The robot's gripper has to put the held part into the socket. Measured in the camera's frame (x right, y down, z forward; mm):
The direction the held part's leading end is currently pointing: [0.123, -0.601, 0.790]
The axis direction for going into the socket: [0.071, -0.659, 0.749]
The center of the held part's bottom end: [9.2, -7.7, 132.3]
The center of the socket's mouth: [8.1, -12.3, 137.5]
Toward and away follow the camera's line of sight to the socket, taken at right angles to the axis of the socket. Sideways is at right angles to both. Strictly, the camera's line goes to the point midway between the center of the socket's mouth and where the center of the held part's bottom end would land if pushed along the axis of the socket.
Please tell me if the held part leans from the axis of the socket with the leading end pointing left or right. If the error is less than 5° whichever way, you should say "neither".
neither
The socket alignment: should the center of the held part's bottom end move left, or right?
Left
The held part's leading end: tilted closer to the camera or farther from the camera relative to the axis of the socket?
Farther
